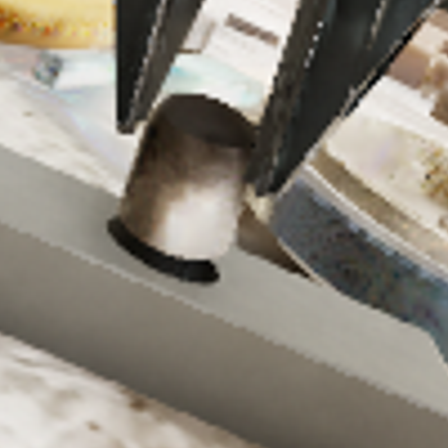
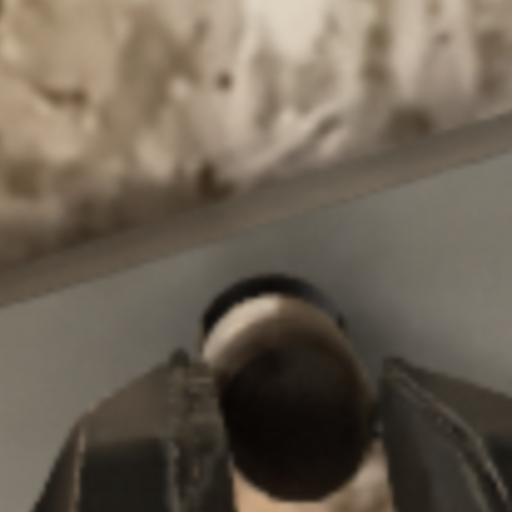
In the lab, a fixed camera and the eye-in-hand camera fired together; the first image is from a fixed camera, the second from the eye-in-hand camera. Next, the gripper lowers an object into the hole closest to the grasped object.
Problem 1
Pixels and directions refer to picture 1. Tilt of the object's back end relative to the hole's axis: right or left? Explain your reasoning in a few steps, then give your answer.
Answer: Leading end at (173, 223)
10 mm back along its center line: (195, 161)
If it were straight, that would be at (203, 160)
The difference has a component of 6.8 px left
At about 7.29 px/mm, that's 6.8 / 7.29 = 0.9 mm
Its back end leans asin(0.9 / 10) = 5° that way, so its leading end points right
Answer: Left

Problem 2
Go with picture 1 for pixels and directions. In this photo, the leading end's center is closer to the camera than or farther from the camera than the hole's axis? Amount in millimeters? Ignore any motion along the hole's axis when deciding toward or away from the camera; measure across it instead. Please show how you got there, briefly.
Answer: Picture 1: leading end at (173, 223), hole at (162, 248)
Picture 2: leading end at (277, 372), hole at (274, 351)
Let g be the gap along the axis, d the offset away from picture 1's camera, and s the offset to the right in picture 1
s ≈ -0.1 mm
In picture 1 it looks 3.7 mm out along the axis: 0.95 g + 0.31 d = 3.7
In picture 2 it looks 2.3 mm out along the axis: 0.43 g + 0.9 d + 0.1 s = 2.3
Solving: g = 3.6 mm, d = 0.8 mm
Answer: Farther, 0.8 mm

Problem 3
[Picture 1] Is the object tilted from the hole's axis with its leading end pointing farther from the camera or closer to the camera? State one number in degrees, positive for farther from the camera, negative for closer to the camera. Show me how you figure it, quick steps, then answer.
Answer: If it were straight, the object would be seen about 73° from end-on
It's seen about 63° from end-on
Its back end leans 73 - 63 = 10° closer to the camera, so its leading end points farther from the camera
Answer: +10
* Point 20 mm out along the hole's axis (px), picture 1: (222, 120)
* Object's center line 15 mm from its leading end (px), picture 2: (291, 416)
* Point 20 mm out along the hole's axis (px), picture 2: (278, 443)
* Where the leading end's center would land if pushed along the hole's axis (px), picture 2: (276, 358)
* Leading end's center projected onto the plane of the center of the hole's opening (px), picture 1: (163, 246)

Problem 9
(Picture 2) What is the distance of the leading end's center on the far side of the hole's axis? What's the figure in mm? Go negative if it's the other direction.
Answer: +0.8
